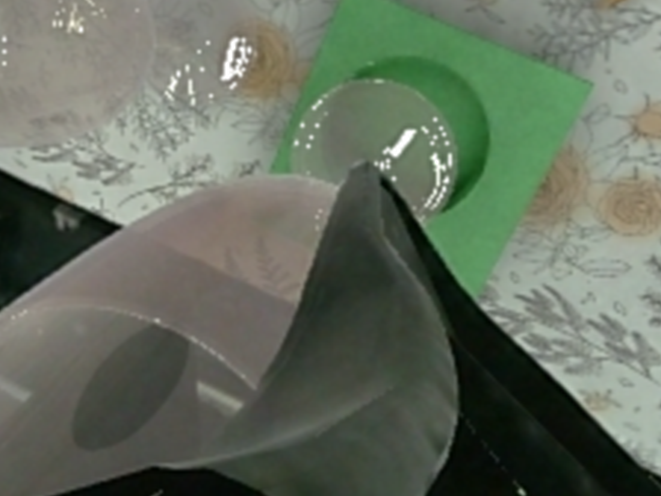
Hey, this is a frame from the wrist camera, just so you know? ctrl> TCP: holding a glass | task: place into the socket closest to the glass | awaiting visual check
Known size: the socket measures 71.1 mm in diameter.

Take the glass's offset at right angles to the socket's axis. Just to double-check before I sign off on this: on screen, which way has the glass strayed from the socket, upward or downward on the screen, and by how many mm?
Downward, 8 mm
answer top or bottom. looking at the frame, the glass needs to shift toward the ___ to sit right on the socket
top
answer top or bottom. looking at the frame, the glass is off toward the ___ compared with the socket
bottom
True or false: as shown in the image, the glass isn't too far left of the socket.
False
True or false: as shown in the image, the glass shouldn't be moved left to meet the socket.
True
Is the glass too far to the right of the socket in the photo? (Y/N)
N
